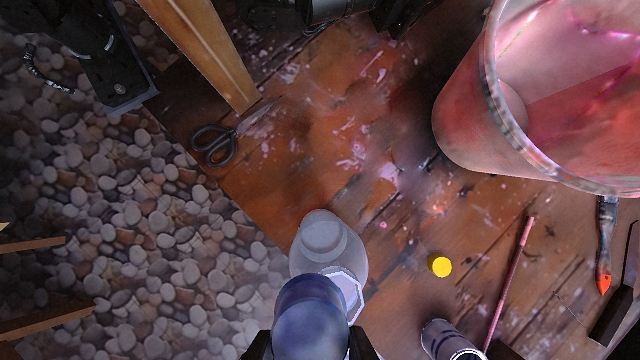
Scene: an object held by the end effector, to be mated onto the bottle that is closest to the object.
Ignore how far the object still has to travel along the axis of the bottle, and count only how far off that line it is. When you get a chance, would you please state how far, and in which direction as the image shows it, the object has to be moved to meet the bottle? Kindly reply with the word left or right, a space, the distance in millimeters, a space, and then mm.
right 12.8 mm
